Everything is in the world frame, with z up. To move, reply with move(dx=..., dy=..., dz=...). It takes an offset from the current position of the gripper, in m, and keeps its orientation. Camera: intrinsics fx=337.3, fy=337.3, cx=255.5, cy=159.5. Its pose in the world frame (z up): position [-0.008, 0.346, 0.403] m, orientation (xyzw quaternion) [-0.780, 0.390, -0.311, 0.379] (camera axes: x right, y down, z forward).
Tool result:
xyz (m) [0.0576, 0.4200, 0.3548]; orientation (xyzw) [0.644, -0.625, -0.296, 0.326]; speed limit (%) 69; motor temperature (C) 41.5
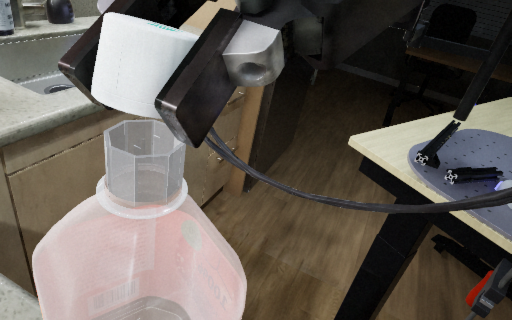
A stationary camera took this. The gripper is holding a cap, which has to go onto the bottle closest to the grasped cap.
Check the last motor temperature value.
41.5 C
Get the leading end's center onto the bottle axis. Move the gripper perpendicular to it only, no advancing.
move(dx=-0.0003, dy=0.0002, dz=0.0000)
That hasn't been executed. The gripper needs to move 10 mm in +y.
move(dx=0.0000, dy=0.0100, dz=0.0000)
